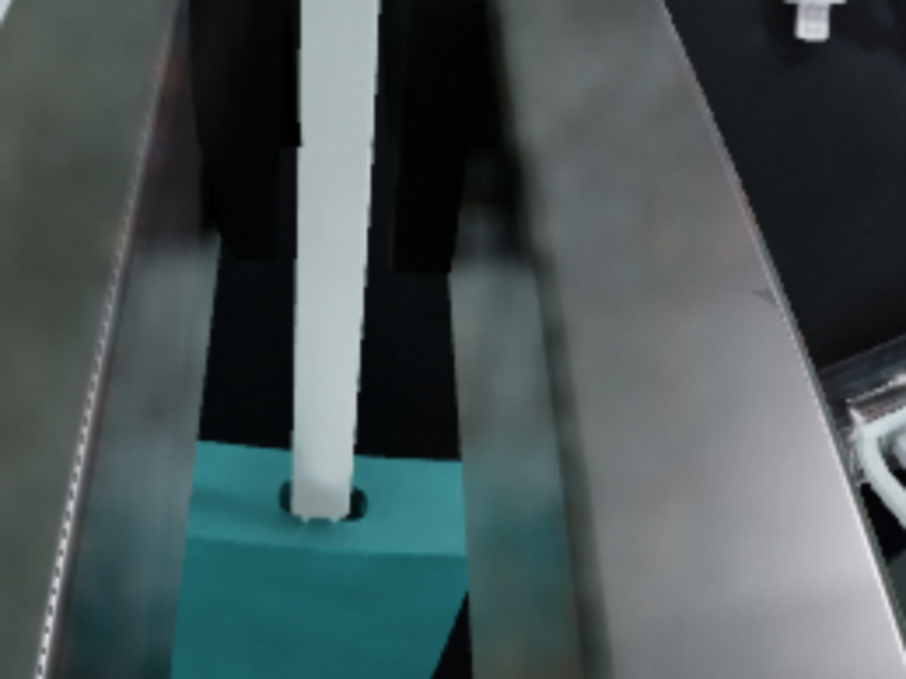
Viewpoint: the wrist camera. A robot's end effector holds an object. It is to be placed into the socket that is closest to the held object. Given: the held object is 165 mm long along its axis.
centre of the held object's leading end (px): (319,520)
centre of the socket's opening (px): (323,500)
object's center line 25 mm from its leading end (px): (320,381)

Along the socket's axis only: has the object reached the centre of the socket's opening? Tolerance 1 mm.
yes
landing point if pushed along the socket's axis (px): (319,523)

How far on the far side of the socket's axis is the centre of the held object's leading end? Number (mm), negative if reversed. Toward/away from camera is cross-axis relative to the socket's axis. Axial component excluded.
-4

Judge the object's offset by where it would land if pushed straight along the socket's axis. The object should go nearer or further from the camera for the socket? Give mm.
Further, 4 mm.

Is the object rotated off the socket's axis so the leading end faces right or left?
right
